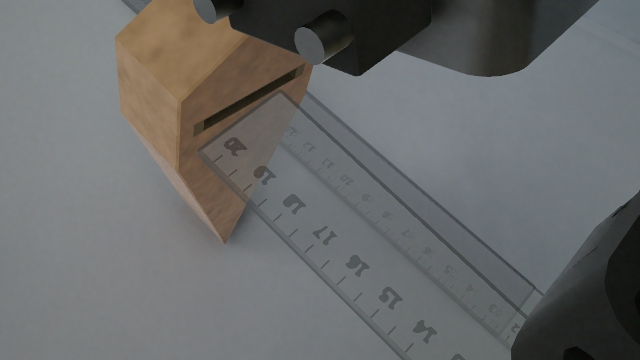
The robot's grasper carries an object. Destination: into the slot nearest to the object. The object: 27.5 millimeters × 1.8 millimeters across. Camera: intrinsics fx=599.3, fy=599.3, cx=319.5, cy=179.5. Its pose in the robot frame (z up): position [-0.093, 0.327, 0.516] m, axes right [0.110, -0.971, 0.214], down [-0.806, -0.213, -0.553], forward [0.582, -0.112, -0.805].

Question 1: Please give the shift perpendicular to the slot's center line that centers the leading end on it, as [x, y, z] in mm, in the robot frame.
[3.0, -2.4, 5.1]

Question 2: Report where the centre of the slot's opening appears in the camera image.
(252, 97)

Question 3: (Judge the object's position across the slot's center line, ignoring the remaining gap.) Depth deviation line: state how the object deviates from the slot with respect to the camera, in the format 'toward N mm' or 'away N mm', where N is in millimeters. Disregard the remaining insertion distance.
away 2.2 mm

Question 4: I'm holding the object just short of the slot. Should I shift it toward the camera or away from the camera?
I should shift it toward the camera.

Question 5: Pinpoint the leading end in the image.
(239, 119)

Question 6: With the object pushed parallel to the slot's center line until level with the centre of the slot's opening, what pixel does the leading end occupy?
(238, 118)

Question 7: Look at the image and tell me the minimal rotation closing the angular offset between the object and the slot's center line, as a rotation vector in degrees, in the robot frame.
[-2, 2, -2]

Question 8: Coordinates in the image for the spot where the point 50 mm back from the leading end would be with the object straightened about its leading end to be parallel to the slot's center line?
(388, 265)

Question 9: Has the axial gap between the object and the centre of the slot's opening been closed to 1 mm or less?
Yes

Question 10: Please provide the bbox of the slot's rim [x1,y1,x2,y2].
[203, 67, 297, 130]

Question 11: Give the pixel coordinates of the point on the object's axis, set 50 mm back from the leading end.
(390, 264)

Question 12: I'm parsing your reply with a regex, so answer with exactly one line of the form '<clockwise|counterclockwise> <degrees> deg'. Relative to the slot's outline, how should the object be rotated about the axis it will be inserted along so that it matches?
clockwise 7.8 deg

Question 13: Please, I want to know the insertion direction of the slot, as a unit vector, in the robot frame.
[0.62, 0.78, 0.00]

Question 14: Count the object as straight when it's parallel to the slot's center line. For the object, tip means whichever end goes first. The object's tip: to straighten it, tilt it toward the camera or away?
Away, by 3.6°.

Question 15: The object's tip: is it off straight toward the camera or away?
Toward, by 3.6°.

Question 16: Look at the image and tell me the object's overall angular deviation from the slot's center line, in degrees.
3.6°
